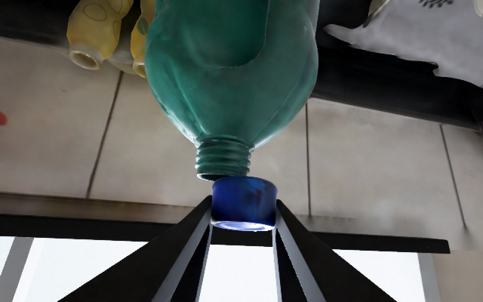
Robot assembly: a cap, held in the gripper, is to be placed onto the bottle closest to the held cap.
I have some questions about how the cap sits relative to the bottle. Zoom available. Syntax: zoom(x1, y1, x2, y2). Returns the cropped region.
zoom(170, 140, 320, 290)
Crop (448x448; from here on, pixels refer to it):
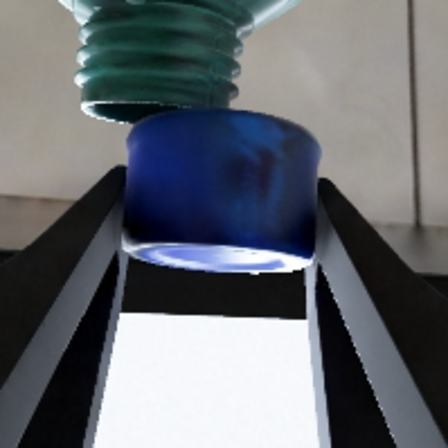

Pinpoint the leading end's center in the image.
[224, 142]

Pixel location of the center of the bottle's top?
[154, 116]

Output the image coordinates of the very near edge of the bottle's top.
[151, 101]

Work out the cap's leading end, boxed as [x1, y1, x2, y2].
[127, 106, 321, 168]

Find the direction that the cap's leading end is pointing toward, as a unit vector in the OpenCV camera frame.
[0.06, -0.88, 0.46]

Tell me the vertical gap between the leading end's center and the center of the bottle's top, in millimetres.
4

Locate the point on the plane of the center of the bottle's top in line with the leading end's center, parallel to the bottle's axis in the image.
[225, 120]

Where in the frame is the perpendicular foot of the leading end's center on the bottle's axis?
[152, 137]

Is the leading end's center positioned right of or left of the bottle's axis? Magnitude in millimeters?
13 mm right

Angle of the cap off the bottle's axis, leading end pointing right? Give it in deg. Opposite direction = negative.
0

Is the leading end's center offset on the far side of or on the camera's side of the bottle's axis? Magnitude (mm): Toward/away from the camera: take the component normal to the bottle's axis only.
Unclear from this view: somewhere between 9 mm to the camera's side and 1 mm to the far side. A closer look or another angle would help.

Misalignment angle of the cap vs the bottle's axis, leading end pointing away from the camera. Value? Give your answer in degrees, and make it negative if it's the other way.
10

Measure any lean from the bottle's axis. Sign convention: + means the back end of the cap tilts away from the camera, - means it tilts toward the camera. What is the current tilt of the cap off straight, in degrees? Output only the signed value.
-10
